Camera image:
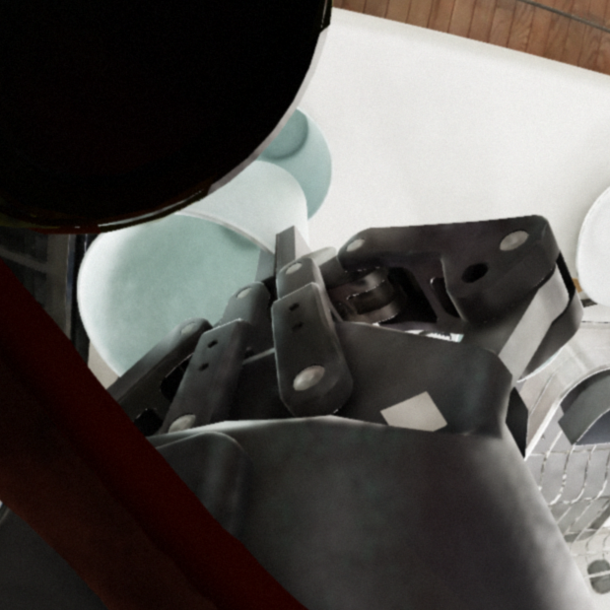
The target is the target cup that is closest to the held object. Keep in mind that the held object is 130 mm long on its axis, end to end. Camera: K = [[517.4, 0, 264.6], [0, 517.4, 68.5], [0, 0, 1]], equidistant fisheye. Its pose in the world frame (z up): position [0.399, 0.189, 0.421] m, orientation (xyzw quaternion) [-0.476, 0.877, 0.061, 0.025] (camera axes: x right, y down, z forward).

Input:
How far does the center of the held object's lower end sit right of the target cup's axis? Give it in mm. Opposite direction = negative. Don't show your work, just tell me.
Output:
8

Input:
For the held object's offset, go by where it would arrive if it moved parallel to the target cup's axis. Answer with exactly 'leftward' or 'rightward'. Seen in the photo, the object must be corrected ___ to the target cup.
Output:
leftward

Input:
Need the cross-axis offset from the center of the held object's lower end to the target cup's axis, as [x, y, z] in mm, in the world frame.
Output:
[17.6, -9.8, 0.0]

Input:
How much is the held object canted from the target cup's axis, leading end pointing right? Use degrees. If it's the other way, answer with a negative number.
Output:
5

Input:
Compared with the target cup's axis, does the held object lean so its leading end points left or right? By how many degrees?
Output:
right, 5°

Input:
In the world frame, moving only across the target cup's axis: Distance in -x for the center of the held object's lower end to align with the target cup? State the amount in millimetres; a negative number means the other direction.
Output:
-18

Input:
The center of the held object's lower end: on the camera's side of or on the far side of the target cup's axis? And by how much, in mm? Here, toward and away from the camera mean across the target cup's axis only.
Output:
far side, 18 mm

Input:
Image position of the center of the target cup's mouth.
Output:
(257, 169)

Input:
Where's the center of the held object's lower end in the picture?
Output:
(259, 206)

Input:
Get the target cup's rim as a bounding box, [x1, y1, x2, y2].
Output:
[186, 97, 330, 235]

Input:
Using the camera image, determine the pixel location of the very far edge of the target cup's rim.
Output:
(234, 231)

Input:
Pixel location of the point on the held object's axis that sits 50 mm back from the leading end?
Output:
(238, 239)

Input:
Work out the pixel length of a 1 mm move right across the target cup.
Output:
1.7

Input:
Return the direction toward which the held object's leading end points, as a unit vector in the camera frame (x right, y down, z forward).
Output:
[0.18, -0.08, 0.98]

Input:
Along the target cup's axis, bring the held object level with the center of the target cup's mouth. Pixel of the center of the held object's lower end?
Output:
(260, 201)

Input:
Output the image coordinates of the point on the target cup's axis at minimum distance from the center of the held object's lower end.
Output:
(256, 173)
